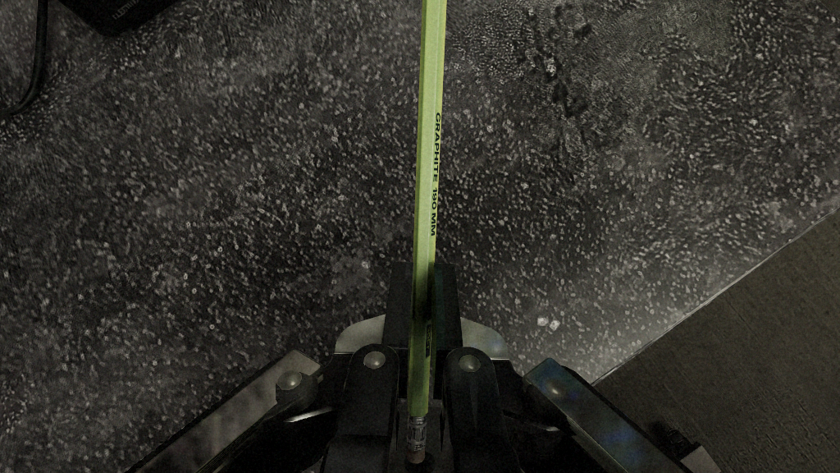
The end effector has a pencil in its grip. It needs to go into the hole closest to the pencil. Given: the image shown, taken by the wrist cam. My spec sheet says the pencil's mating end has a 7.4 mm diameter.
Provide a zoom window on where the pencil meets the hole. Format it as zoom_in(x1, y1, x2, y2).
zoom_in(360, 353, 480, 473)
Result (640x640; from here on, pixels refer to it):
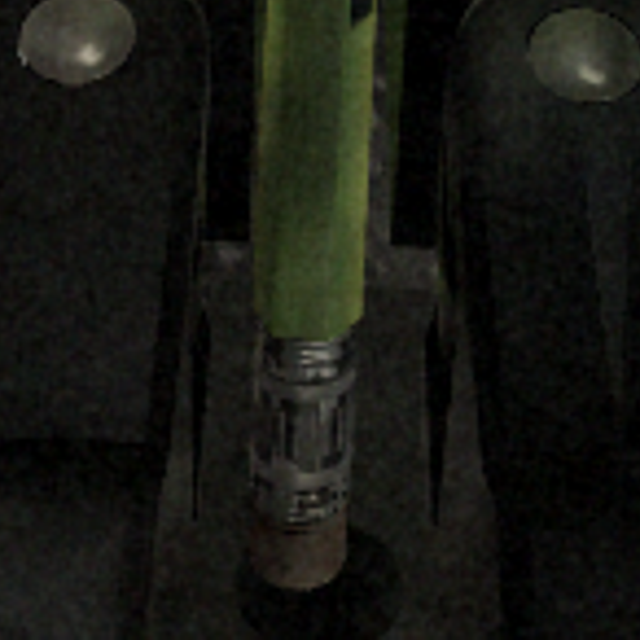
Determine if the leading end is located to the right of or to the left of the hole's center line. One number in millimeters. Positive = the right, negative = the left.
-1.7
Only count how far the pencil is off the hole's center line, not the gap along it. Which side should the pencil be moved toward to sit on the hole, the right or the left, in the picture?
right
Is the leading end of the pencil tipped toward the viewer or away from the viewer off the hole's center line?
Toward
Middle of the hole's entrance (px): [319, 585]
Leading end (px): [296, 559]
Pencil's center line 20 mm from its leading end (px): [307, 302]
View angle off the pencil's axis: 51.2°
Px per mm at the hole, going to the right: 14.1
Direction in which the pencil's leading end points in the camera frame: [-0.04, 0.98, 0.17]
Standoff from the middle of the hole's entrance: 1.9 mm
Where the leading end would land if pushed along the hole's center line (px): [295, 581]
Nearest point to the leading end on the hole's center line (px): [320, 562]
